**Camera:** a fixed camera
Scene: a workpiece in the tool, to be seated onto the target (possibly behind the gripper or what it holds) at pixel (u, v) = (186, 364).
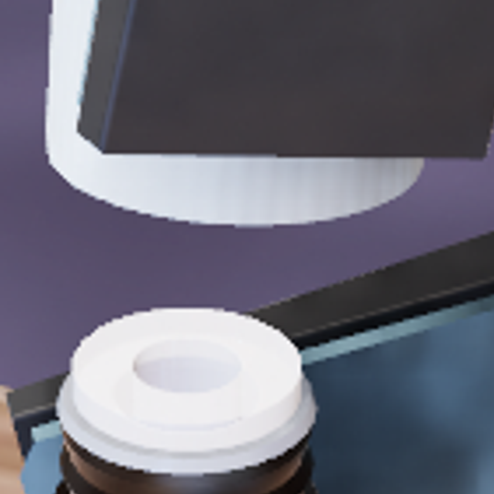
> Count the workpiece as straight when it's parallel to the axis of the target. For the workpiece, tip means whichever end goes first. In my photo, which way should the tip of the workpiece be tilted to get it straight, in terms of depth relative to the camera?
Away from the camera
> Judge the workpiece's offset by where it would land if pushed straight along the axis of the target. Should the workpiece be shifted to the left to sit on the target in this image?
Yes
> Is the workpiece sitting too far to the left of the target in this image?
No
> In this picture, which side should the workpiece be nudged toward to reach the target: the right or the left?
It should be nudged toward the left.
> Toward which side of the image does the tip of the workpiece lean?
Left
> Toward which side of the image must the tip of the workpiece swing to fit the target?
Right
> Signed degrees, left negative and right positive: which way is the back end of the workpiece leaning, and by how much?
+2°
